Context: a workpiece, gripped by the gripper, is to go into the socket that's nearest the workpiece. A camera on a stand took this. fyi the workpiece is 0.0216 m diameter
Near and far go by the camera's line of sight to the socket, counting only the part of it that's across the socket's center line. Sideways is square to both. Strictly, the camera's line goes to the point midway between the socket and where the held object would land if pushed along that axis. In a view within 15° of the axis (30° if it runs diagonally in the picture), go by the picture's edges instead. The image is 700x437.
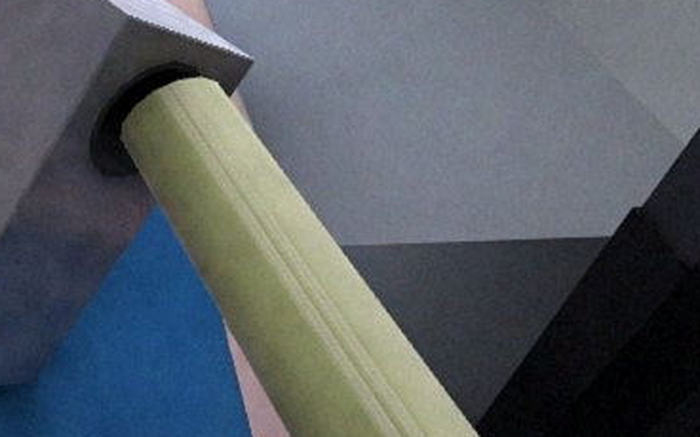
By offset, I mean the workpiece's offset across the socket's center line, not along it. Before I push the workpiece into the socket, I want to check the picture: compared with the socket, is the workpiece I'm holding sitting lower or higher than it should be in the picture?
higher
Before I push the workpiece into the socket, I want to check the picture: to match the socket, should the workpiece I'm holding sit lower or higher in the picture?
lower
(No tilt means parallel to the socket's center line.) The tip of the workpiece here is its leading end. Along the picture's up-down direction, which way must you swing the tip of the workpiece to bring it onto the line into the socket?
Downward
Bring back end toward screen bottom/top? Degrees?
Toward screen top, 15°
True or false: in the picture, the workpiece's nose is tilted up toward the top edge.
True
